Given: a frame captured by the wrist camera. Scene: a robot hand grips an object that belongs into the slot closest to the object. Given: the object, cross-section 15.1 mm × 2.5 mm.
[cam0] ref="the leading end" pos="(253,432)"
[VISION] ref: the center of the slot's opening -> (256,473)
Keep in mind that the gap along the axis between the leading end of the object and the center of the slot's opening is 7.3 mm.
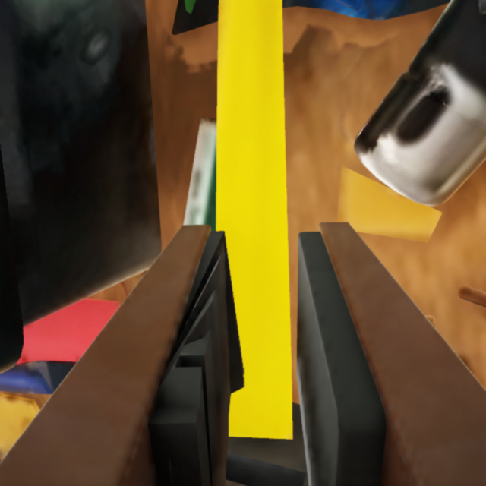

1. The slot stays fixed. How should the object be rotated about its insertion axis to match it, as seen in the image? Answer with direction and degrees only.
clockwise 18 degrees
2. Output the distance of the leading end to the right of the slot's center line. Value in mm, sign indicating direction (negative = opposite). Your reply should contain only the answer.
0
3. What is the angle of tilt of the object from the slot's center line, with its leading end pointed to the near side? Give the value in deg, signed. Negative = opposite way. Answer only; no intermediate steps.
-1
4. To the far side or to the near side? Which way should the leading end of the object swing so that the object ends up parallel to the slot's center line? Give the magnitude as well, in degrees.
Near side, 1 degree
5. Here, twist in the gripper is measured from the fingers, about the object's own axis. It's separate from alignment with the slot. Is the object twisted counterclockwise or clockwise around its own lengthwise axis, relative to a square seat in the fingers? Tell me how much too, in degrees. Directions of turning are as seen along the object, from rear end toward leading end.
Clockwise, 1 degree
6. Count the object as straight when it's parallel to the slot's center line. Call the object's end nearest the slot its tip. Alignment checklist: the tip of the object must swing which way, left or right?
right
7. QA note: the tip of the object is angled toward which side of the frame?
Left
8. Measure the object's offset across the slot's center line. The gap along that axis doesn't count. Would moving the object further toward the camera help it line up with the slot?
Yes
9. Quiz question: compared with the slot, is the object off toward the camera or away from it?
Away from it
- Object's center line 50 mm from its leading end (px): (252,186)
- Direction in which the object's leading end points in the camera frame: [0.01, 0.90, 0.43]
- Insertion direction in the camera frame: [0.10, 0.90, 0.42]
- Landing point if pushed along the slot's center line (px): (256,458)
